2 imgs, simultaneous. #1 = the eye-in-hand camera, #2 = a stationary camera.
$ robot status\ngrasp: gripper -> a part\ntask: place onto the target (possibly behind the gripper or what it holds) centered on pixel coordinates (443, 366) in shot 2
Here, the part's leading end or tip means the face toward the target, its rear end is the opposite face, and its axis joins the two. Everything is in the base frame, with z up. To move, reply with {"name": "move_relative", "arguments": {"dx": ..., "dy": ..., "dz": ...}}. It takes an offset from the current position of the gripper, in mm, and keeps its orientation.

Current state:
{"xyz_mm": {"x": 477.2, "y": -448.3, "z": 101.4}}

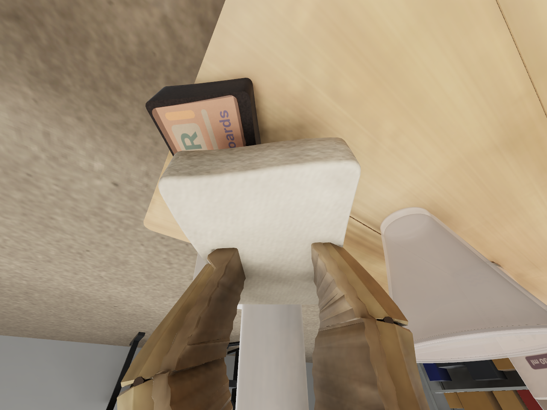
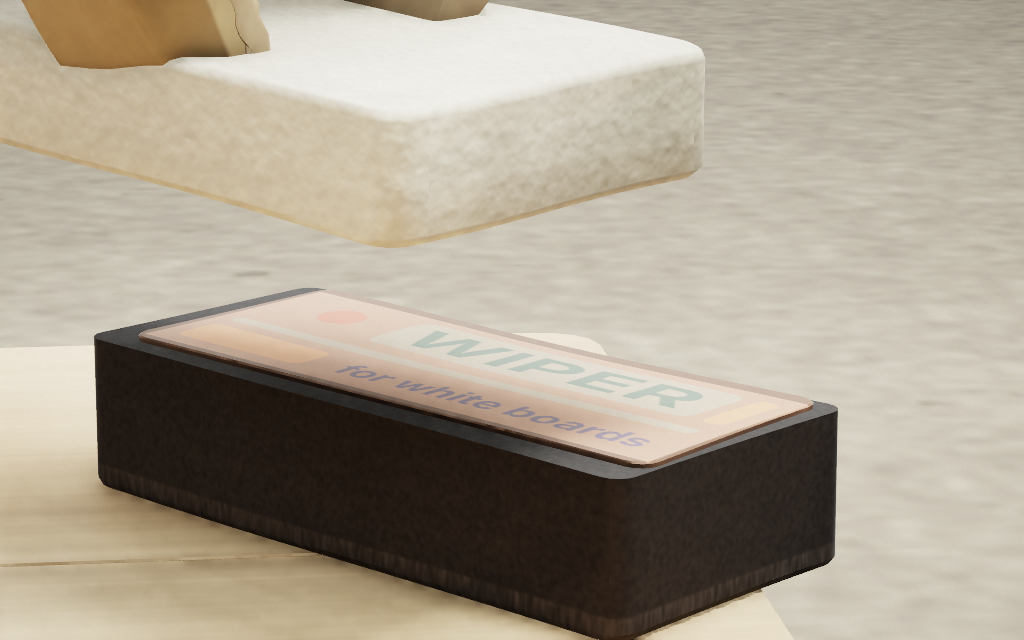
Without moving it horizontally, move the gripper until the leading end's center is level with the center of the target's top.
{"name": "move_relative", "arguments": {"dx": 0.0, "dy": 0.0, "dz": -44.0}}
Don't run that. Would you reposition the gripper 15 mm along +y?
{"name": "move_relative", "arguments": {"dx": 0.0, "dy": 15.0, "dz": 0.0}}
